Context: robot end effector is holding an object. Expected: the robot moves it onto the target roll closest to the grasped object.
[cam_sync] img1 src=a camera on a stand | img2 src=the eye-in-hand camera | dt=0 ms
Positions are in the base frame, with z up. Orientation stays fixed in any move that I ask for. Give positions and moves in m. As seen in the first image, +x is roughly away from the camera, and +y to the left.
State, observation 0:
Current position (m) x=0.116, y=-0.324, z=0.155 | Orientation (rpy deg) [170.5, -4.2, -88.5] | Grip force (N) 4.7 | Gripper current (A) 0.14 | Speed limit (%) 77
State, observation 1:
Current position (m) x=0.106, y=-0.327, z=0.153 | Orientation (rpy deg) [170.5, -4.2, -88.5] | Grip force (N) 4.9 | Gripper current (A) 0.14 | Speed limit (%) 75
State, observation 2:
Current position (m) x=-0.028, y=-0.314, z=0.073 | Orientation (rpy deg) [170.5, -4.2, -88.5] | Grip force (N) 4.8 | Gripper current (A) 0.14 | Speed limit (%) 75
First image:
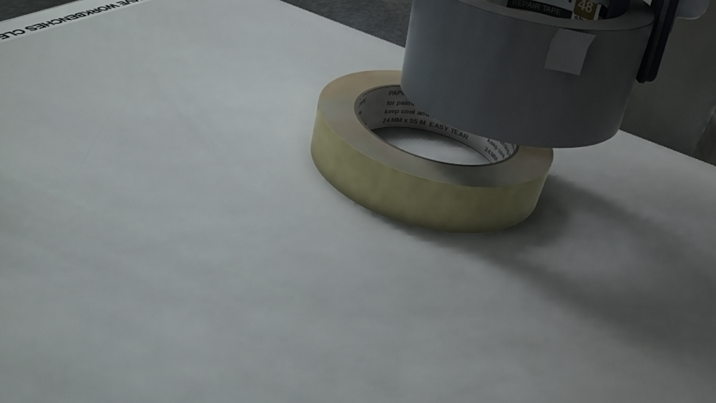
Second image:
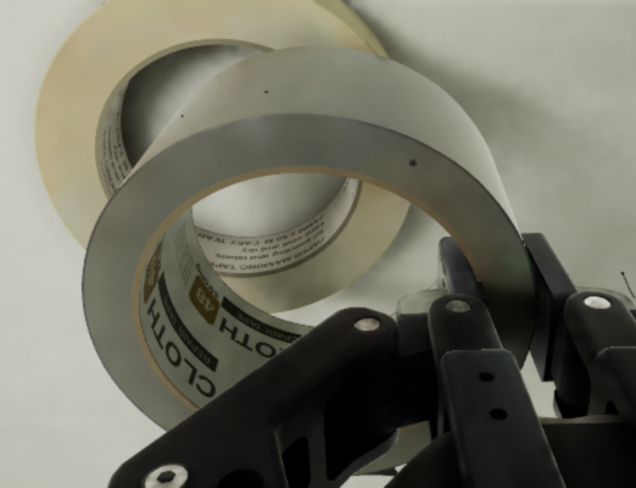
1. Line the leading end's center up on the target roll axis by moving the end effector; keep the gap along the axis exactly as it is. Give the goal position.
x=-0.023, y=-0.285, z=0.073
